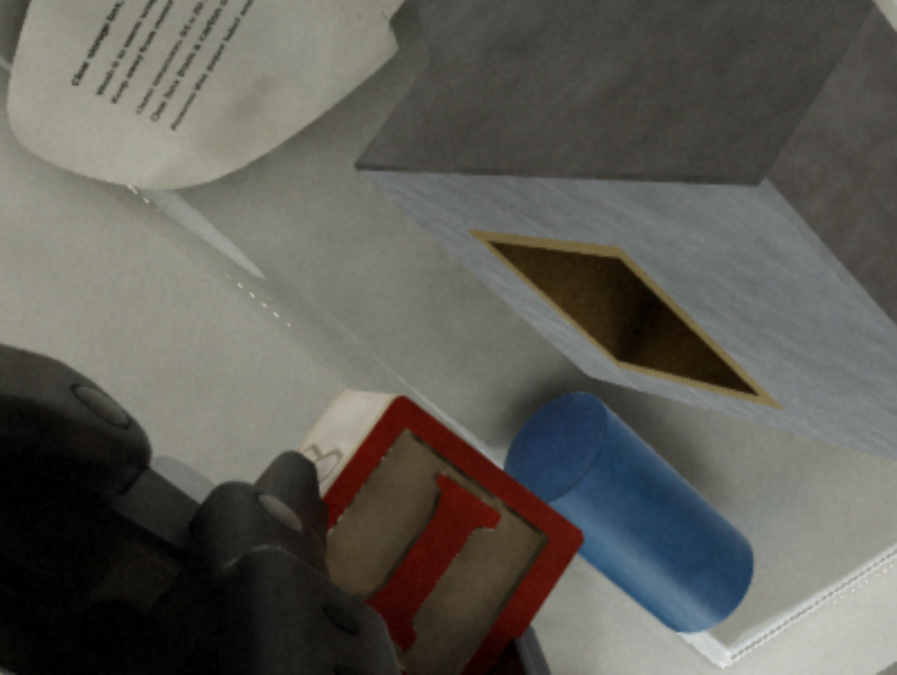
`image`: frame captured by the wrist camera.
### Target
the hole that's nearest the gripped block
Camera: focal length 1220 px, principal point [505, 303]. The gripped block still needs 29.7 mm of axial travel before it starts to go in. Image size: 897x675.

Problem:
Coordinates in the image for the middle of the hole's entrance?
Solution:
[618, 315]
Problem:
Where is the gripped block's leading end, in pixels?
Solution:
[457, 455]
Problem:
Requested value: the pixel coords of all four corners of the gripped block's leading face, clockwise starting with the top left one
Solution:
[343, 385], [399, 390], [588, 535], [503, 507]
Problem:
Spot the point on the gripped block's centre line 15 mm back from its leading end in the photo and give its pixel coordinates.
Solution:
[389, 552]
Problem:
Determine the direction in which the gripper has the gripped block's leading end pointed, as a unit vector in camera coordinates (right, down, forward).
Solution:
[0.56, -0.79, 0.24]
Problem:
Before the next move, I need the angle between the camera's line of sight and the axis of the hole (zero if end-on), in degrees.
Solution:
74°
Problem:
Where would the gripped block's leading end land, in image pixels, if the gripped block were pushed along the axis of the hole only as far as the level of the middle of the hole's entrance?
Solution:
[579, 272]
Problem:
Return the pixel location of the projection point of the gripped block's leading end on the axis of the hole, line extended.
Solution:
[503, 493]
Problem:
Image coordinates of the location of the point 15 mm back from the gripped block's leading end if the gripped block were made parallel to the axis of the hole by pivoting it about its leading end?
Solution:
[391, 554]
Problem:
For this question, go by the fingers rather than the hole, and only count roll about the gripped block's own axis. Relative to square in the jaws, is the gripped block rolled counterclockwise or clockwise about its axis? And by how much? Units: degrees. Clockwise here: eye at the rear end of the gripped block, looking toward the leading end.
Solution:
Clockwise, 5°
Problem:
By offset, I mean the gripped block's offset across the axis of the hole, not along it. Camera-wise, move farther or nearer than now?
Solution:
Farther
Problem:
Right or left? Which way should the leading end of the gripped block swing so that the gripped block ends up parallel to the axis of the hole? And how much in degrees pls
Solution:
Left, 1°
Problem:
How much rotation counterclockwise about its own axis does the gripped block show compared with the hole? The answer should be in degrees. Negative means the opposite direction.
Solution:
15
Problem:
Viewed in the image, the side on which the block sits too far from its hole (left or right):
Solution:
Left
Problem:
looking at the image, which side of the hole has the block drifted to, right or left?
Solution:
left
